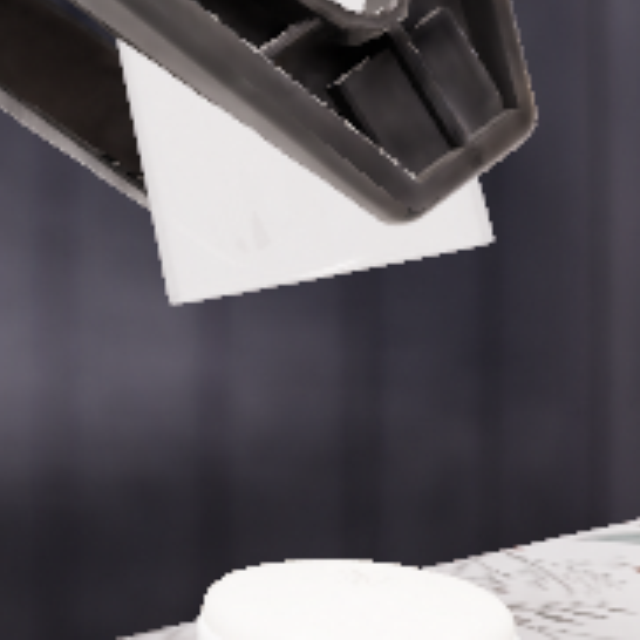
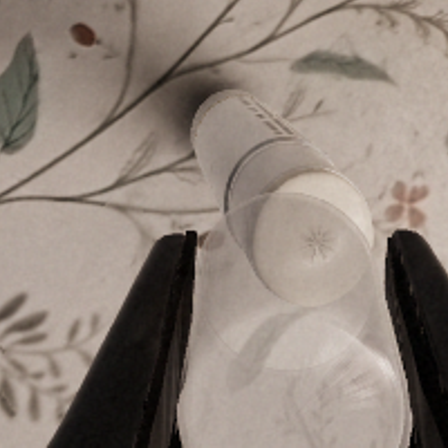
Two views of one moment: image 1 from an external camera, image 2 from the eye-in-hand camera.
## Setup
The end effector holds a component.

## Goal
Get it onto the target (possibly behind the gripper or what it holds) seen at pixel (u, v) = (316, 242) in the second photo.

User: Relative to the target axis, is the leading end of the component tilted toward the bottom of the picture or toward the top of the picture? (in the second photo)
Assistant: up
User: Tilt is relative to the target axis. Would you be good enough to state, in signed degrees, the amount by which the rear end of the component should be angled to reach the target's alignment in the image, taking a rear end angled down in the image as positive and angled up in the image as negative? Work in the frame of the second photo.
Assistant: -9°
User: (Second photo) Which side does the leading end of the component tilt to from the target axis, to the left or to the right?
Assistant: right
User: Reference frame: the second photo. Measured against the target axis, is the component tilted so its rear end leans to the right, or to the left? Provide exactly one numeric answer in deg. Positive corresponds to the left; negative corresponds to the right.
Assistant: +12
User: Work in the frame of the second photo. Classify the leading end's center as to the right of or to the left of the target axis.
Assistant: left
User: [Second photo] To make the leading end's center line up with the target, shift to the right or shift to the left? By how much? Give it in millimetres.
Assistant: 10.5 mm right
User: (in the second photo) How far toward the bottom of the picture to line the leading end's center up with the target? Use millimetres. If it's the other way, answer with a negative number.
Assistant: +2.6
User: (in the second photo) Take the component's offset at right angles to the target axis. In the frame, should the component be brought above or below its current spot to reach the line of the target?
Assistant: Below
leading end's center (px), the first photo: (329, 273)
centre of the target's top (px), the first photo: (355, 576)
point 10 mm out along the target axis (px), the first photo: (355, 443)
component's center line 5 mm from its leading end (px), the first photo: (315, 212)
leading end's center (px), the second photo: (286, 282)
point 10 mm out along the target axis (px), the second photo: (334, 265)
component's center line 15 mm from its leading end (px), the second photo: (290, 355)
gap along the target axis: 21.4 mm
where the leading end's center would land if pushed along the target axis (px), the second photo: (256, 230)
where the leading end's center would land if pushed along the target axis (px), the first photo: (330, 539)
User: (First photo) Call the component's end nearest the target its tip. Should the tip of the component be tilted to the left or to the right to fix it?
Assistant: The tip should be tilted to the left.
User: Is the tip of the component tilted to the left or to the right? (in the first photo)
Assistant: The tip is tilted to the right.
